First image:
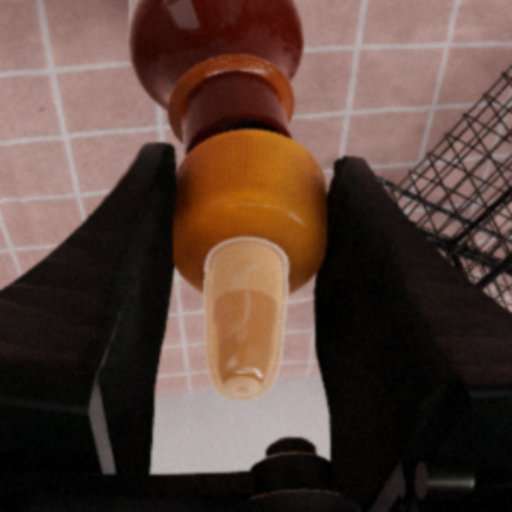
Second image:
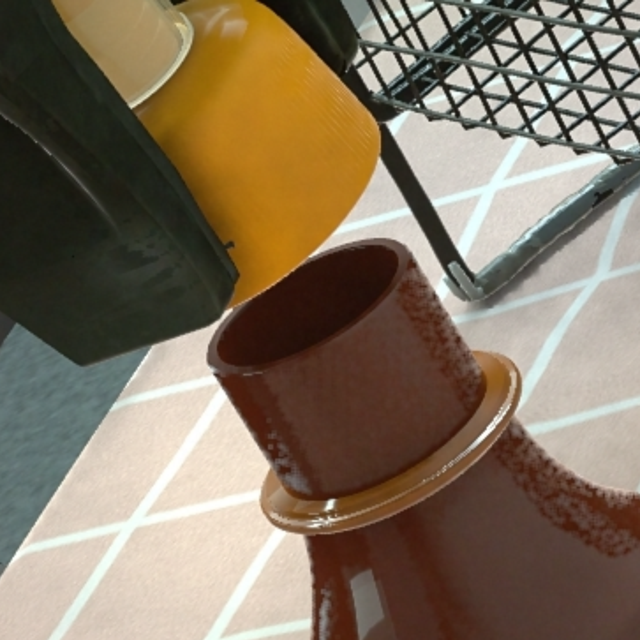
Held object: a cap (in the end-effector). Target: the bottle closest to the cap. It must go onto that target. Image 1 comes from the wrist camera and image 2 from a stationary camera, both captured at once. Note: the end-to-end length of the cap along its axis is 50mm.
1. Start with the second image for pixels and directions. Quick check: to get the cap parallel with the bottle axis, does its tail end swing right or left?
Right
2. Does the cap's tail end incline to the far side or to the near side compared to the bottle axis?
Near side
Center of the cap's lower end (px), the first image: (249, 190)
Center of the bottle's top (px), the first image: (240, 157)
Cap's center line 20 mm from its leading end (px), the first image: (249, 259)
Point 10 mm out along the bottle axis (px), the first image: (246, 188)
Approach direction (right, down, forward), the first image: [-0.16, -0.67, 0.73]
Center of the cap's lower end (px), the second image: (257, 217)
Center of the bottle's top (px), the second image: (307, 304)
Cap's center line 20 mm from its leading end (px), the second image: (146, 81)
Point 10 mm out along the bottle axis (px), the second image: (263, 228)
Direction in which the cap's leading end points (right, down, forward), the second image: [0.57, 0.68, 0.46]
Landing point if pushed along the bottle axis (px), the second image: (307, 302)
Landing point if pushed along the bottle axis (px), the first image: (242, 156)
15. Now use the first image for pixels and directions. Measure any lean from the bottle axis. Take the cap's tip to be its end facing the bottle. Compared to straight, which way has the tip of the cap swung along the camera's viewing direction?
Away from the camera
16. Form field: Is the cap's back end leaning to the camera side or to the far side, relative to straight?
The back end leans 5° to the camera side.
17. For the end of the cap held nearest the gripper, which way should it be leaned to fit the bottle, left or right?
right
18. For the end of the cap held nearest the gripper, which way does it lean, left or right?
left
